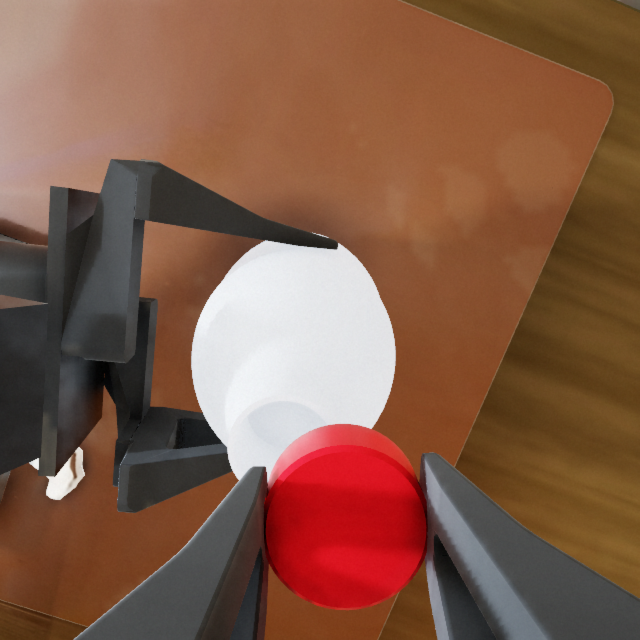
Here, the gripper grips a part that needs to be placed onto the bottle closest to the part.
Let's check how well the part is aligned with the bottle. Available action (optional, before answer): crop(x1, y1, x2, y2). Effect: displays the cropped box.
crop(150, 280, 510, 640)
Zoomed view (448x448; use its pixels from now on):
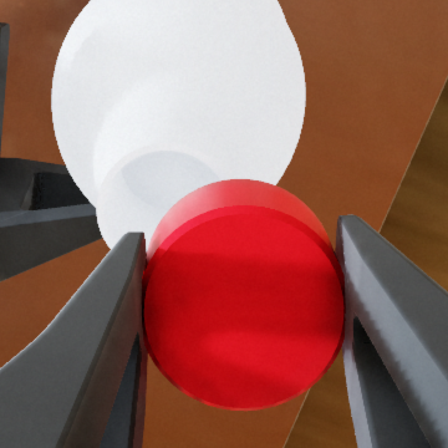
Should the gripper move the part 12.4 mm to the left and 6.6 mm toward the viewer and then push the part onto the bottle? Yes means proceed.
No. Swing the part's tail end 5° away from the viewer, pivoting on its leading end. Then make that move, and push it straight on.
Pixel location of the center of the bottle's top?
(166, 210)
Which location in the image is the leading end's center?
(239, 271)
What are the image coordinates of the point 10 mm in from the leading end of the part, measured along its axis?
(242, 296)
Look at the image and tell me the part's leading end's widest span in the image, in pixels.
190
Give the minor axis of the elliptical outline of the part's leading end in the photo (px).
184
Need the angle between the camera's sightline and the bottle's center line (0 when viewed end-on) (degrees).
22
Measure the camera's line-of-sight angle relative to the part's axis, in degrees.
21
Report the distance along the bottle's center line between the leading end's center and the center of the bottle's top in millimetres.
10.1 mm
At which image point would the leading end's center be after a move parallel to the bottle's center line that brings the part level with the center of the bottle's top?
(236, 245)
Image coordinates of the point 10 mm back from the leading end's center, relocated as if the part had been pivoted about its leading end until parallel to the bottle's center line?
(243, 302)
